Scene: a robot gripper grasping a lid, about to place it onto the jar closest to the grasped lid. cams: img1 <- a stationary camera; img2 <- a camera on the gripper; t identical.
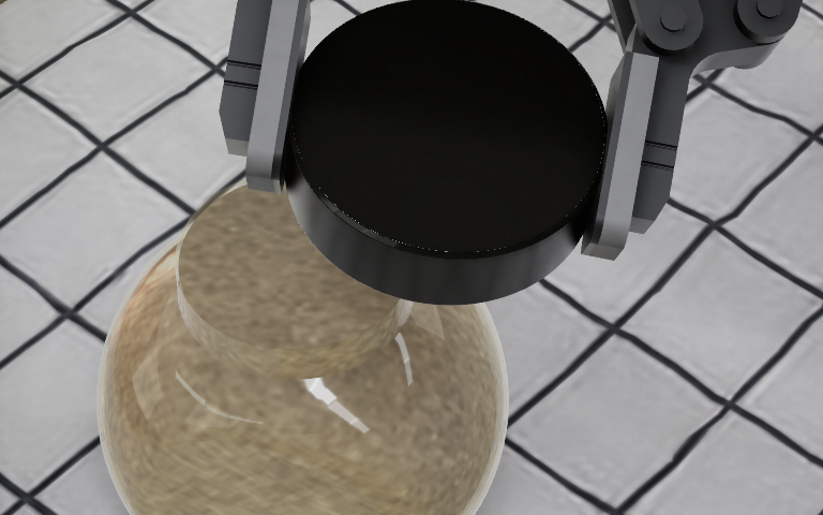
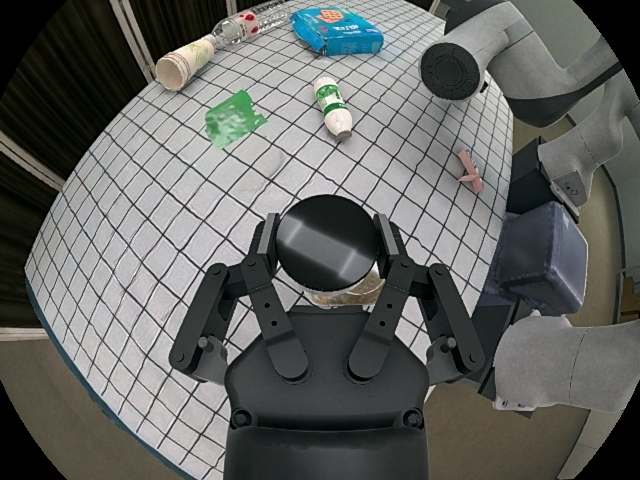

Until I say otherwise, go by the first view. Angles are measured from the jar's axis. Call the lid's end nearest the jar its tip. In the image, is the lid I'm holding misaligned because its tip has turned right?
No
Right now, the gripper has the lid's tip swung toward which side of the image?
Left
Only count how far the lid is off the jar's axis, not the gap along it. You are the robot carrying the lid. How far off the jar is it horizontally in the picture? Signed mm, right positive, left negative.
+30.8 mm
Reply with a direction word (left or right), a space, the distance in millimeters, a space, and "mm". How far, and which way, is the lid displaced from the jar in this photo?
right 30.8 mm
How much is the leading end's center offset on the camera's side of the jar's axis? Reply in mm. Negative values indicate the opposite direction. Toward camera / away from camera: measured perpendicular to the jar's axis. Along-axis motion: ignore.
8.6
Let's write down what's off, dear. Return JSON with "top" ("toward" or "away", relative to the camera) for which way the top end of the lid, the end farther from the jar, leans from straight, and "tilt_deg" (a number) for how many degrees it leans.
{"top": "toward", "tilt_deg": 9}
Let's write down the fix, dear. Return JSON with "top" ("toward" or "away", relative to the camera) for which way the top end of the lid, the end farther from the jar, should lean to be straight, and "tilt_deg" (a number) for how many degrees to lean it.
{"top": "away", "tilt_deg": 9}
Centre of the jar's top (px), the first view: (295, 255)
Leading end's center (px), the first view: (440, 172)
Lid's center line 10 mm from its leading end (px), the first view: (445, 143)
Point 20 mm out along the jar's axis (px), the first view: (291, 192)
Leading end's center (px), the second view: (326, 248)
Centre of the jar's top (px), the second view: (359, 262)
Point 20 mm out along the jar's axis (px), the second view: (366, 257)
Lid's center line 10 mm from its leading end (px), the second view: (327, 243)
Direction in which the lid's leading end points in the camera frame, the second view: [0.00, 0.37, 0.93]
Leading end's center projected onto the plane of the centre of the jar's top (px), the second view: (320, 257)
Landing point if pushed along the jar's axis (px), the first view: (438, 282)
